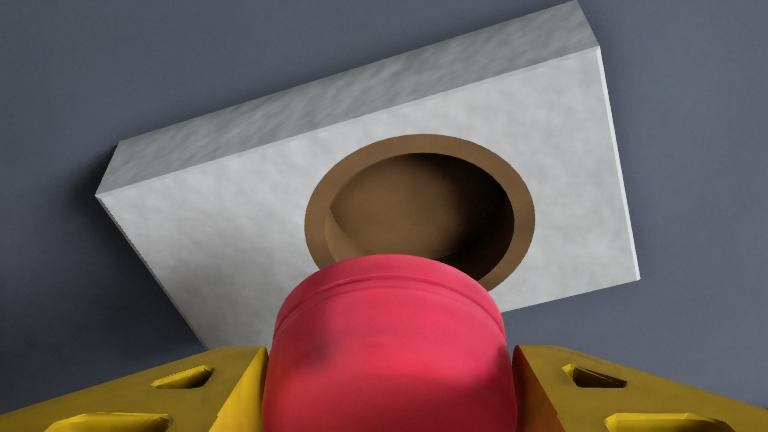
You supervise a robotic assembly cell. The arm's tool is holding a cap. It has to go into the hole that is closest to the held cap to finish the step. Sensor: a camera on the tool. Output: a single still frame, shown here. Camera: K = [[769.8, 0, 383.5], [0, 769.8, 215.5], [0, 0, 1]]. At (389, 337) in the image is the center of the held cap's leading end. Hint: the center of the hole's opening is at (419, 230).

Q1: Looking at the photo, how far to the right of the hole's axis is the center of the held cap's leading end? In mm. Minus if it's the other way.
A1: -5

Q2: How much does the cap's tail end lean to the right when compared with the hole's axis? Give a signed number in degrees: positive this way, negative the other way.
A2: -1

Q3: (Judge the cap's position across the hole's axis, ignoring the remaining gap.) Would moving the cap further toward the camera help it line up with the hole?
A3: No

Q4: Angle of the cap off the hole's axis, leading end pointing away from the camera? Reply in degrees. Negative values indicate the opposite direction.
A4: 0
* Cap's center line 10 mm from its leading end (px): (389, 396)
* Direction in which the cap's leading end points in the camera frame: [0.01, -0.63, 0.78]
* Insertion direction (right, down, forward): [-0.01, -0.63, 0.78]
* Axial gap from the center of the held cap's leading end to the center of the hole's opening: 29 mm
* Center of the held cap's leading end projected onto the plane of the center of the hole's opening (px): (386, 204)
